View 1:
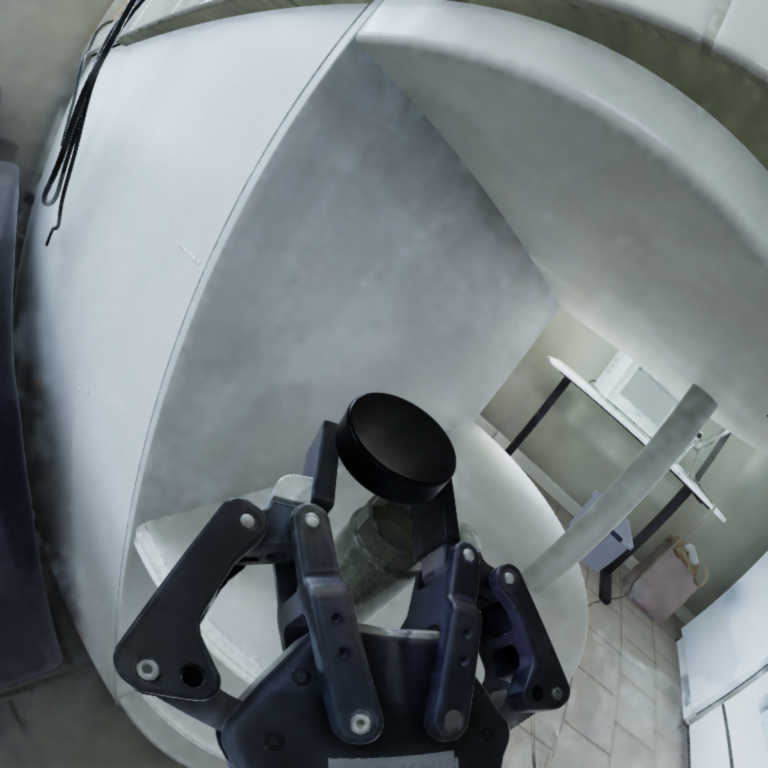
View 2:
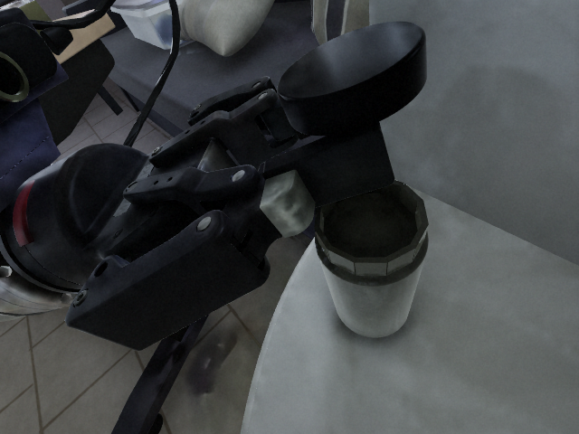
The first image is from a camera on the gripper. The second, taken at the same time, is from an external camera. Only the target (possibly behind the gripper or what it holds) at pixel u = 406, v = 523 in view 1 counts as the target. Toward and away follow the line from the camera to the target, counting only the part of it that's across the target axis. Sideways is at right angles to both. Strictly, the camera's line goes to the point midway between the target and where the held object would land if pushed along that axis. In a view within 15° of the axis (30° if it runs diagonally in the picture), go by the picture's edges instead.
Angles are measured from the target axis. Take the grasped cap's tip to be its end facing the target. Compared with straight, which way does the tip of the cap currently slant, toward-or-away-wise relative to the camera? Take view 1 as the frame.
Away from the camera

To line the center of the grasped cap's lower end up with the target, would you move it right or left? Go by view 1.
right

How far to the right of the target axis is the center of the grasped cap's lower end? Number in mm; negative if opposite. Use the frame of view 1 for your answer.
-23

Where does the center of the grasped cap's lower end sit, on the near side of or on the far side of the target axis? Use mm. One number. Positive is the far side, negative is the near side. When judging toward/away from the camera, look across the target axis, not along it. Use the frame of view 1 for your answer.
-16

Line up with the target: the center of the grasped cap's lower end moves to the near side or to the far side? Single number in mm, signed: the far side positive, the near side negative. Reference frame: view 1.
16
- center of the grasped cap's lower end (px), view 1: (390, 455)
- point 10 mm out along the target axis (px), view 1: (419, 509)
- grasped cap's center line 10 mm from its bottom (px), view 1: (403, 437)
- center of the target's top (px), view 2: (367, 214)
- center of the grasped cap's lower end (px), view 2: (351, 94)
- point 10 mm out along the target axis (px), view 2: (366, 197)
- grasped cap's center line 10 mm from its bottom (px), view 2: (344, 64)
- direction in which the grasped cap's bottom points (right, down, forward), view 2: [0.38, 0.63, 0.68]
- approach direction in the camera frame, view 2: [0.25, 0.59, 0.77]
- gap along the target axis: 31 mm
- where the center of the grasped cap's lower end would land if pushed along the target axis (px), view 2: (356, 162)
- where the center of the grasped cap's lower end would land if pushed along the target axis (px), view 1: (350, 506)

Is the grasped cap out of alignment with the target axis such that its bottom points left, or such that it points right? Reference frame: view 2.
right
